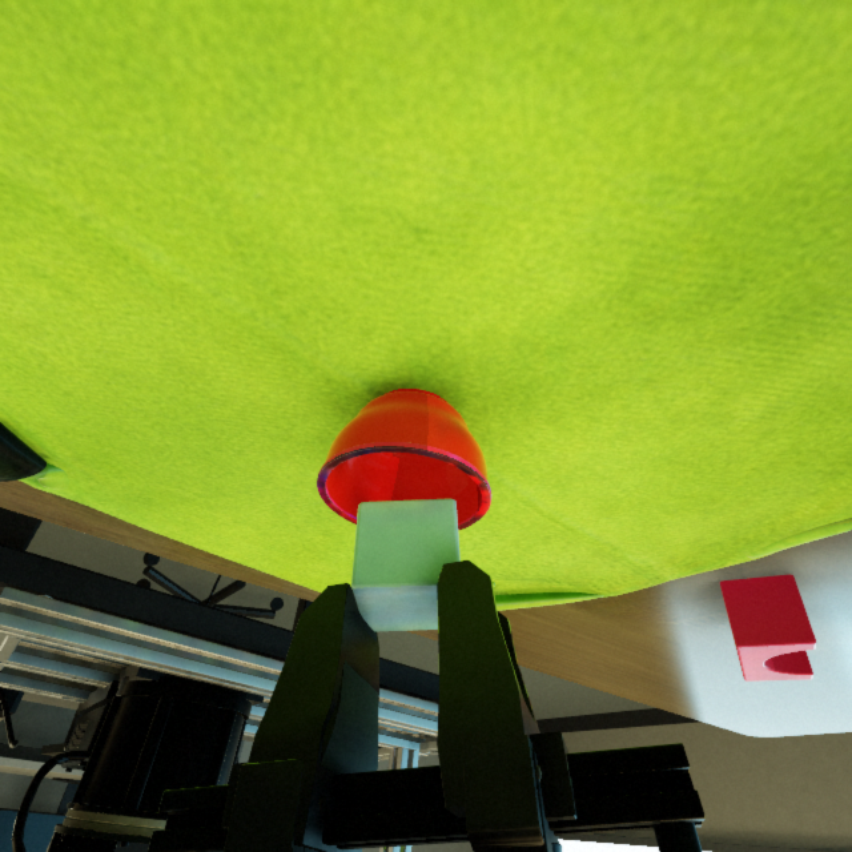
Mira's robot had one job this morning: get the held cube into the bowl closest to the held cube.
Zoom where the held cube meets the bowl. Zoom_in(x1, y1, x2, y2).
zoom_in(220, 390, 520, 690)
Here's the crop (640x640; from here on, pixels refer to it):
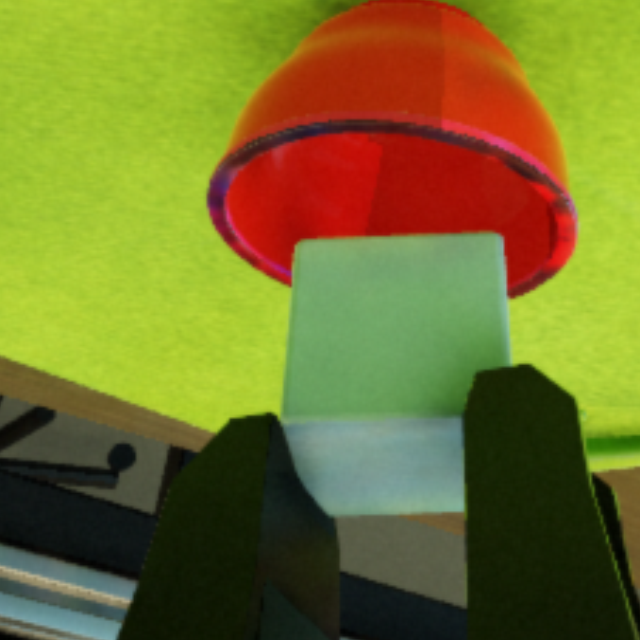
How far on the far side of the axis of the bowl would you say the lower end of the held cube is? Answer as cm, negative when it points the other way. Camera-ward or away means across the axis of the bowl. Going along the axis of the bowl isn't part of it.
0.02
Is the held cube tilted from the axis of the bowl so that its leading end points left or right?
Left
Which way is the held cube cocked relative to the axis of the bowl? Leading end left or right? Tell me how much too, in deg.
Left, 5°
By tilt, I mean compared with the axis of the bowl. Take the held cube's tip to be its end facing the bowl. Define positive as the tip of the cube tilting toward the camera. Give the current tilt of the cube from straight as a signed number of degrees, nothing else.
-7
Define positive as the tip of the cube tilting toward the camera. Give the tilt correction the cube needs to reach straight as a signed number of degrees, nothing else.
7
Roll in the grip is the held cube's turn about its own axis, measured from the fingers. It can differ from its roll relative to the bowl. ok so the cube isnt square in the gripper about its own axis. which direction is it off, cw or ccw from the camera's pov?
cw
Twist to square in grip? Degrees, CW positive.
-14°
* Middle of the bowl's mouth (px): [391, 230]
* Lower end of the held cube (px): [404, 288]
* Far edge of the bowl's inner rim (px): [383, 304]
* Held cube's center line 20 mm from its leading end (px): [404, 440]
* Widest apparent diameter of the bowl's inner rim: 334 px
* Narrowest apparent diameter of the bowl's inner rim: 168 px
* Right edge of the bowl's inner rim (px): [557, 249]
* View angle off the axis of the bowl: 60°
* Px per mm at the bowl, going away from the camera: 3.9
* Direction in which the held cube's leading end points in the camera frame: [-0.02, -0.72, 0.69]
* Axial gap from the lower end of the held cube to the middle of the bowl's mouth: 0.78 cm
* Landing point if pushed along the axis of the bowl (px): [410, 233]
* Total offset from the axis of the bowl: 0.25 cm
